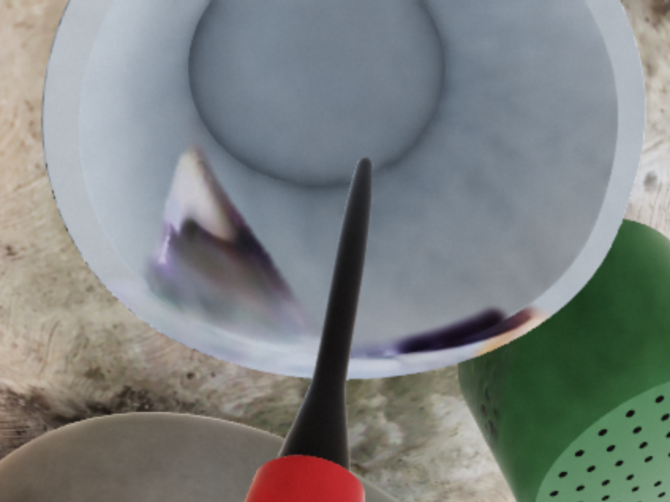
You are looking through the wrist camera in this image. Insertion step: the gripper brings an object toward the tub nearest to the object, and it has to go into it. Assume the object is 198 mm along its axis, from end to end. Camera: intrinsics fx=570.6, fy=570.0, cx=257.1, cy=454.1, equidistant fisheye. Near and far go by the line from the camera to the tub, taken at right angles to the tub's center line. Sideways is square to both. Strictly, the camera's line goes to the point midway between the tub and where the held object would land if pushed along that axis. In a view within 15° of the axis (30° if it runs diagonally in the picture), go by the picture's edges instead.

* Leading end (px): [365, 160]
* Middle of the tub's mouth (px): [364, 152]
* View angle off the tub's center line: 22°
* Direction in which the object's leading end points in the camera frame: [0.21, -0.81, 0.54]
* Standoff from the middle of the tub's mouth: 10 mm
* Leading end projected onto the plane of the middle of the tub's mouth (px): [360, 151]
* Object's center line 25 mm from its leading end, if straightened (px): [380, 188]

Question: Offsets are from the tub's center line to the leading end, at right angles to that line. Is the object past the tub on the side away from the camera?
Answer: No

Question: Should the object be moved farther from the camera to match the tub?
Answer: Yes

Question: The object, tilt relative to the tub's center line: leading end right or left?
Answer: Right

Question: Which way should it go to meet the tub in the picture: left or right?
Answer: Right

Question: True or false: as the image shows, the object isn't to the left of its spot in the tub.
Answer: False
